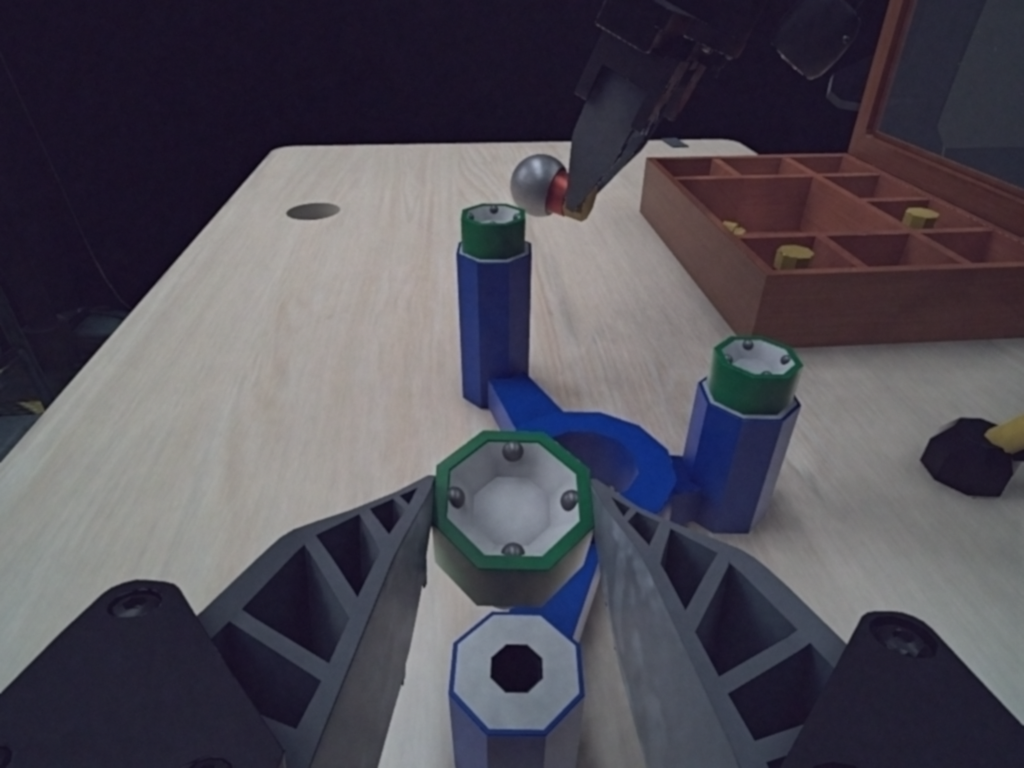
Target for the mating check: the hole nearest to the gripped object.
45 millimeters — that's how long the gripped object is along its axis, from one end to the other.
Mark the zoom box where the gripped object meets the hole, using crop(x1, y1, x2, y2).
crop(310, 330, 690, 710)
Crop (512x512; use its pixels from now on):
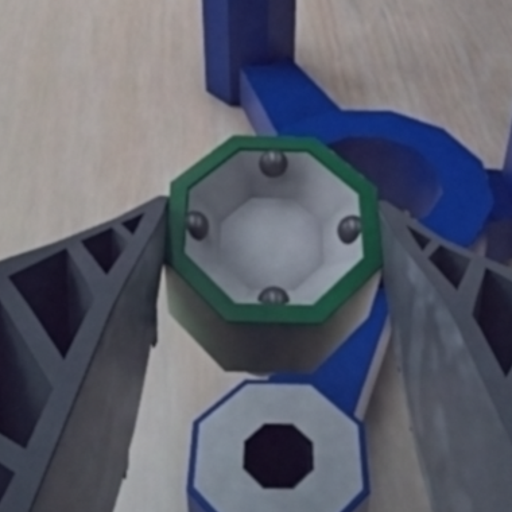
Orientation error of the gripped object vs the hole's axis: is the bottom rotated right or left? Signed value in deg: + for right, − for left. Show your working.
Bottom at (261, 351)
30 mm back along its center line: (269, 272)
If it were straight, that would be at (260, 230)
The difference has a component of 8.8 px right
At about 6.37 px/mm, that's 8.8 / 6.37 = 1.4 mm
Its tail end leans asin(1.4 / 30) = 3° that way, so its bottom points left
Answer: -3
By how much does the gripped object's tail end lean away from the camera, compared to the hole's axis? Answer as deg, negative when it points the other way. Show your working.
If it were straight, the gripped object would be seen about 38° from end-on
It's seen about 23° from end-on
Its tail end leans 38 - 23 = 15° closer to the camera, so its bottom points farther from the camera
Answer: -15
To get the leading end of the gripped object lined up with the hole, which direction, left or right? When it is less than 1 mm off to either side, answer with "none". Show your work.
Bottom at (261, 351), hole at (278, 455)
Gap along the axis ≈ 33.1 mm
Pushed straight in, it lands at (261, 456)
Its miss has a component of 16.9 px left
Scale that way ≈ 4.95 px/mm
Offset = 16.9 / 4.95 = 3.4 mm
Answer: right
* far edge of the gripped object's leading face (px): (261, 323)
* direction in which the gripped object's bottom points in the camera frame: [-0.05, 0.65, 0.76]
